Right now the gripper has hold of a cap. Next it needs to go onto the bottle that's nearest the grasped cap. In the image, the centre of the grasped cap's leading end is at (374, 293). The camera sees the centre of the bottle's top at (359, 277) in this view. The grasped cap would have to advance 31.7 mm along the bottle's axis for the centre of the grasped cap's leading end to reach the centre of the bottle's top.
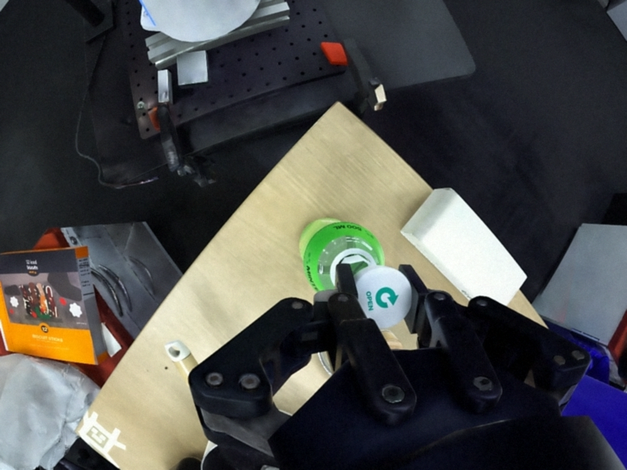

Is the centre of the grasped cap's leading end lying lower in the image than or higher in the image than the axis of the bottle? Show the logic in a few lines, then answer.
Leading end at (374, 293), bottle at (359, 277)
Gap along the axis ≈ 31.7 mm
Pushed straight on, it lands at (362, 280)
Its miss has a component of 2.9 px down in the image
Scale that way ≈ 1.57 px/mm
Offset = 2.9 / 1.57 = 1.8 mm
=> Lower

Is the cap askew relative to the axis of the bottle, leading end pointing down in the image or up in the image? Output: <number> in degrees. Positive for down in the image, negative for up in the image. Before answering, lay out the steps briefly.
Leading end at (374, 293)
20 mm back along its center line: (383, 297)
If it were straight, that would be at (385, 303)
The difference has a component of 6.1 px up in the image
At about 2.05 px/mm, that's 6.1 / 2.05 = 3.0 mm
Its rear end leans asin(3.0 / 20) = 9° that way, so its leading end points down in the image
=> 9
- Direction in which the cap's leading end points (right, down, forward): [0.00, 0.08, 1.00]
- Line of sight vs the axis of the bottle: 17°
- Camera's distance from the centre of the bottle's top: 19.7 cm
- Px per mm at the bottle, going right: 1.6
